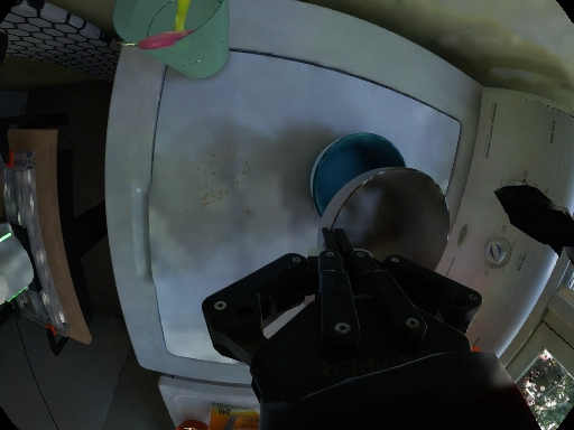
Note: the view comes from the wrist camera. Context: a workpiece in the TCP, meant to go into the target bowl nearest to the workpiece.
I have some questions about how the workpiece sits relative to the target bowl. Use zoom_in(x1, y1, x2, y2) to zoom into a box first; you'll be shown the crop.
zoom_in(200, 80, 470, 350)
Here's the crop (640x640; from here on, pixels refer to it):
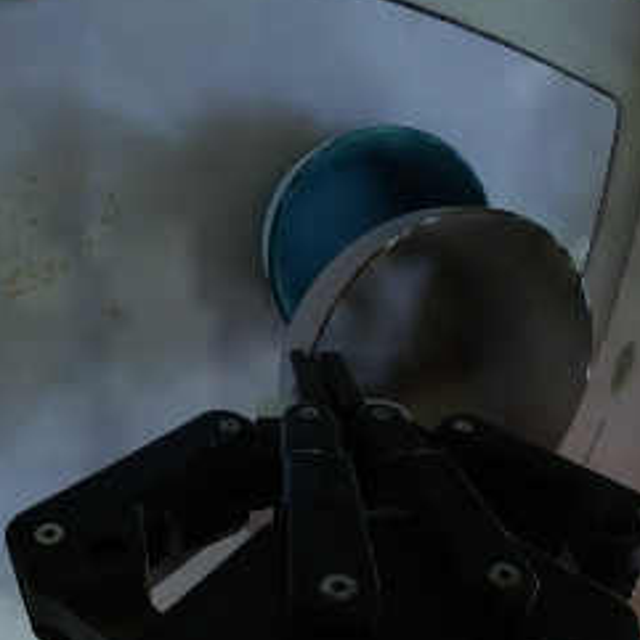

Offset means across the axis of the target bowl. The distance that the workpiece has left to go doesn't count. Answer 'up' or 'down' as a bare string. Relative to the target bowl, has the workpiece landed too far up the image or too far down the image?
down

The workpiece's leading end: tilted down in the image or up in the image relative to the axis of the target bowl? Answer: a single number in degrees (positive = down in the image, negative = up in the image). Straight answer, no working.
+4

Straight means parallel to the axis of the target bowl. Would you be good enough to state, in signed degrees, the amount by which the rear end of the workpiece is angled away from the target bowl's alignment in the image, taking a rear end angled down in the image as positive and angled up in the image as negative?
-4°

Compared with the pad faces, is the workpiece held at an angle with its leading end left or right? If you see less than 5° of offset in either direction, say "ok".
left

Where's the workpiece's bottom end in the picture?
(391,333)

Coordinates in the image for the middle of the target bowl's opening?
(390,253)

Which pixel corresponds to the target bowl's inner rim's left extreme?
(273,254)

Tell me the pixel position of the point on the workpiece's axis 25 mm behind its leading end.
(419,352)

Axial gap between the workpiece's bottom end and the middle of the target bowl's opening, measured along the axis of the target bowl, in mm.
Hard to tell from this far: roughly 24 to 52 mm. A closer look would help.

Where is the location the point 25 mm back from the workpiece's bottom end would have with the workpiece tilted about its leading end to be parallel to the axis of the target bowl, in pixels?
(418,357)

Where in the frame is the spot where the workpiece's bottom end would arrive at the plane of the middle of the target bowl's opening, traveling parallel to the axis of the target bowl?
(363,309)
